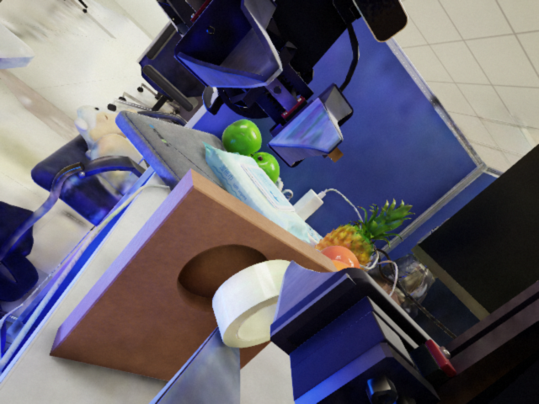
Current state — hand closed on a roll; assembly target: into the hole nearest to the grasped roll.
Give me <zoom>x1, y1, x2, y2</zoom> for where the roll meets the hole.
<zoom>130, 134, 400, 404</zoom>
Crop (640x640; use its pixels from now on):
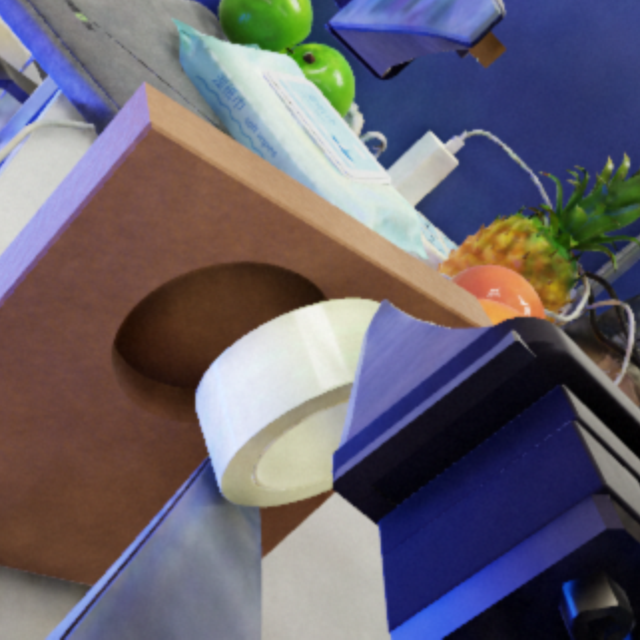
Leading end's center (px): (300, 367)
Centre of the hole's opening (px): (227, 347)
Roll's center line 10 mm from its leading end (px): (319, 408)
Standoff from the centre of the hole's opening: 0.0123 m
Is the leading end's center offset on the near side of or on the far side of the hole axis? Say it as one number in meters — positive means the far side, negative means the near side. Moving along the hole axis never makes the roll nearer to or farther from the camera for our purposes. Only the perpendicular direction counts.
-0.0009
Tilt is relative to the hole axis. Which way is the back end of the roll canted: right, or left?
It's canted right.
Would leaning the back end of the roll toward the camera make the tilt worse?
No
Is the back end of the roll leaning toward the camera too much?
No
